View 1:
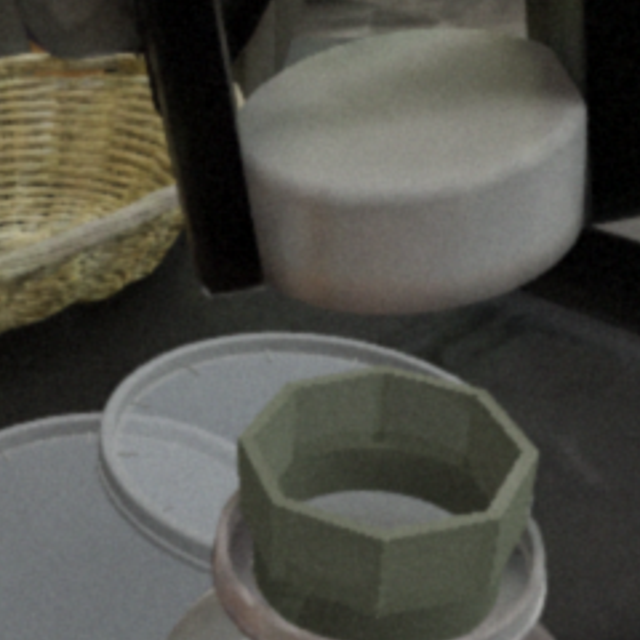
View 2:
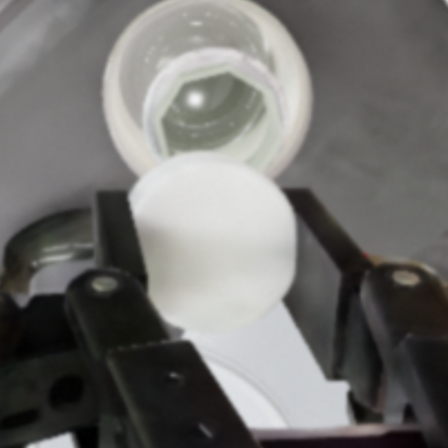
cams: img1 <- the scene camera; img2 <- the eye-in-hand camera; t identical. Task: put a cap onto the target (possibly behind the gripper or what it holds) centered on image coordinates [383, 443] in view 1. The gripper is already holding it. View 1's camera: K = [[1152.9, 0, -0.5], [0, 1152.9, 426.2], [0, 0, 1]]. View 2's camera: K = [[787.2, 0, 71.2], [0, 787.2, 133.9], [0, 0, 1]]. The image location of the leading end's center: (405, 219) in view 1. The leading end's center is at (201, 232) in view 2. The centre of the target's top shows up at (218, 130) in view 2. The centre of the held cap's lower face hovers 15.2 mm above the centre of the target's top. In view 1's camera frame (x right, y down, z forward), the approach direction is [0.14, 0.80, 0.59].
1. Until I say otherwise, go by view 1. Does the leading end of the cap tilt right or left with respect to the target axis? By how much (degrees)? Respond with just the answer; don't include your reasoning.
Right, 6°
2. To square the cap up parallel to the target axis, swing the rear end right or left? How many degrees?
Right, 6°
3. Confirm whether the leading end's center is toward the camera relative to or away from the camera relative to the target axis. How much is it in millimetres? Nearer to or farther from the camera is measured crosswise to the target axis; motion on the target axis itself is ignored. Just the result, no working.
Away, 19.8 mm
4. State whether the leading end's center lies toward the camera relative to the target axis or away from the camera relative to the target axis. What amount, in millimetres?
Away, 19.8 mm
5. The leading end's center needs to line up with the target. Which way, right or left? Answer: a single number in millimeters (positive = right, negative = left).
-0.5
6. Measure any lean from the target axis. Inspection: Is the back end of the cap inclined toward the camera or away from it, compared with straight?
The back end is inclined 6° toward the camera.
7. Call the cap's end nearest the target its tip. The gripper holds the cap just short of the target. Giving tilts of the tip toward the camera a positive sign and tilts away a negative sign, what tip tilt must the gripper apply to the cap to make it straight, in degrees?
+6°
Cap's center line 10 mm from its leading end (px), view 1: (401, 136)
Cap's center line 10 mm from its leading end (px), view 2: (209, 242)
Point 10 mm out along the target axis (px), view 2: (221, 137)
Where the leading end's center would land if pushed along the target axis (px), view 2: (197, 213)
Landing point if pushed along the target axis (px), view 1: (396, 338)
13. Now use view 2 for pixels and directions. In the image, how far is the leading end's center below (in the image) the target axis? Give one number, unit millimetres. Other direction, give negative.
19.4
